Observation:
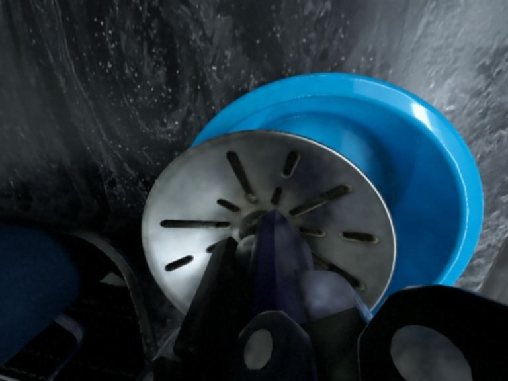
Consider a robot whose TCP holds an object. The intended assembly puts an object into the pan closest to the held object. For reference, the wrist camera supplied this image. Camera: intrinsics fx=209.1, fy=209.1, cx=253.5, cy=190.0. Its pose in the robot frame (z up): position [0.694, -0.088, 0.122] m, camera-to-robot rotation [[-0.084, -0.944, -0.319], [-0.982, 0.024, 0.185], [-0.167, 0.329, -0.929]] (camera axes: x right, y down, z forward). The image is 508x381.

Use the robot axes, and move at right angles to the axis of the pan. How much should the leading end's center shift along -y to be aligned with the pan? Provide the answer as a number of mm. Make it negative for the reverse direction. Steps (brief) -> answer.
Move right ≈ 18.0 mm, along [-0.07, -1.00, 0.00]
Move to the far side ≈ 1.8 mm, along [-1.00, 0.07, 0.00]
y: 18.0 × -1.0 + 1.8 × 0.07 = -17.9 mm
So: +17.9
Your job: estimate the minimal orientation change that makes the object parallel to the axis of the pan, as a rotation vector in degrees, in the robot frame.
[-2, 0, 0]
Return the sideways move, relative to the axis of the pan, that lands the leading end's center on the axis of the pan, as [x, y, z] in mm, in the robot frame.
[-3.1, -17.8, 0.0]
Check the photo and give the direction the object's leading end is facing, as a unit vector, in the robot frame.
[0.00, 0.03, -1.00]
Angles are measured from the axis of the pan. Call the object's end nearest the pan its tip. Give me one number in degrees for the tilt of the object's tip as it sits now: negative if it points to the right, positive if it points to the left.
+2°
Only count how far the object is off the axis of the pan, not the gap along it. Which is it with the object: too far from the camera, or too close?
Too close to the camera, 1.8 mm.
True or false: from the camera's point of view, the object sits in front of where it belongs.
True
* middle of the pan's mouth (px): (308, 237)
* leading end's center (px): (264, 231)
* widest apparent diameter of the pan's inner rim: 277 px
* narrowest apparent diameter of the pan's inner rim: 235 px
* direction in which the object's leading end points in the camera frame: [0.14, -0.33, 0.93]
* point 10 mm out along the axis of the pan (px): (310, 251)
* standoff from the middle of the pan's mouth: 1.6 mm
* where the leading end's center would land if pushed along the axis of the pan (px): (264, 229)
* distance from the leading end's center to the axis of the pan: 18.1 mm
